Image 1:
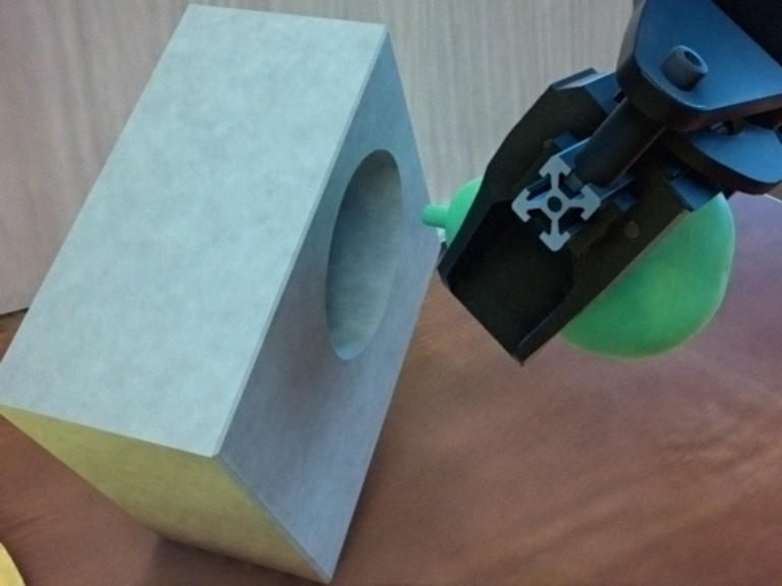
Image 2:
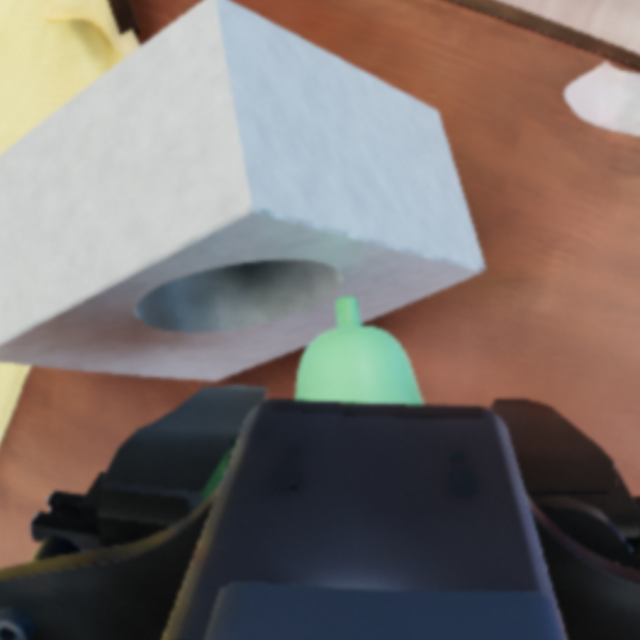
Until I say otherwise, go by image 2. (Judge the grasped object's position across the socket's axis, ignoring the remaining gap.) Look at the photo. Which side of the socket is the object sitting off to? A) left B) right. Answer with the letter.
B

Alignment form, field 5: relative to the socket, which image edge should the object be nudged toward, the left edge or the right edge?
Left edge

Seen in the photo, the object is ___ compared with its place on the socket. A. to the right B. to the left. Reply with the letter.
A

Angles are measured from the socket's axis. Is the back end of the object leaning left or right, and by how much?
Left, 7°

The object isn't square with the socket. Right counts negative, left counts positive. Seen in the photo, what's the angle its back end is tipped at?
7°

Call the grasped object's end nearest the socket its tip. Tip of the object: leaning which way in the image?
Right

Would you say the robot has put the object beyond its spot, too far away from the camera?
No

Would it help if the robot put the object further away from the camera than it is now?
Yes

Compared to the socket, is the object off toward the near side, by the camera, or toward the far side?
Toward the near side, 2 mm.
